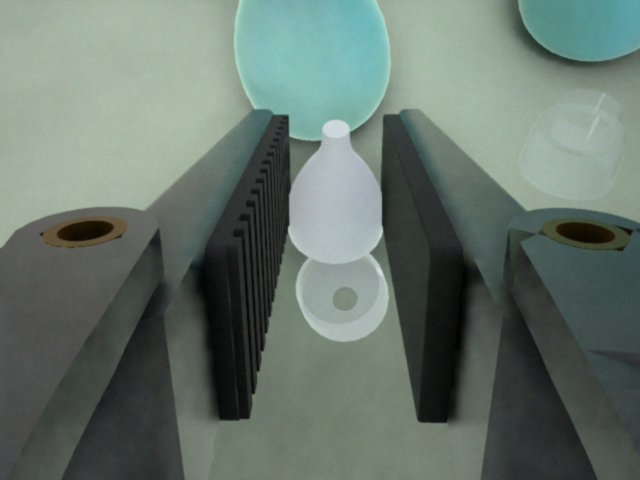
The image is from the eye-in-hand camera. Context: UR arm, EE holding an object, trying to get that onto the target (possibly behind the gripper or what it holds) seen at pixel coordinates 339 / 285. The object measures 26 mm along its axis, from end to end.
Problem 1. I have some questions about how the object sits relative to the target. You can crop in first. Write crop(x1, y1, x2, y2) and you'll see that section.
crop(190, 60, 510, 380)
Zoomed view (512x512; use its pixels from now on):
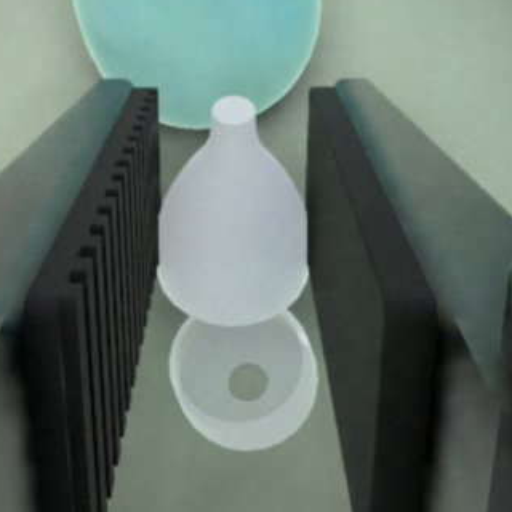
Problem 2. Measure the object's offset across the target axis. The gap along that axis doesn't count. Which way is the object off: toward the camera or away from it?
Away from the camera, 9.4 mm.
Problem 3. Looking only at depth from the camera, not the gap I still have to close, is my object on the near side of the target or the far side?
It's on the far side.
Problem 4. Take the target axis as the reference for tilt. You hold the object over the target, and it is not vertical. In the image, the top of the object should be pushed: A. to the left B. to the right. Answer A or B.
A
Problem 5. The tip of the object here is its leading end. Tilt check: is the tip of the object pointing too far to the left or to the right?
left
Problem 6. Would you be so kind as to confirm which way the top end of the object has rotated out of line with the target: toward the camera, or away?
Away
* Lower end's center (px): (232, 264)
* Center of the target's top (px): (239, 360)
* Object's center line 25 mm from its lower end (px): (234, 117)
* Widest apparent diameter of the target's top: 145 px
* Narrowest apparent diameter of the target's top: 136 px
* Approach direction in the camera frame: [0.14, 0.36, 0.92]
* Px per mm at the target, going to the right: 7.5
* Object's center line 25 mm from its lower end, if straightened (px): (203, 172)
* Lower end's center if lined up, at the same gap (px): (230, 338)
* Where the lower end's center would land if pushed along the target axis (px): (240, 290)
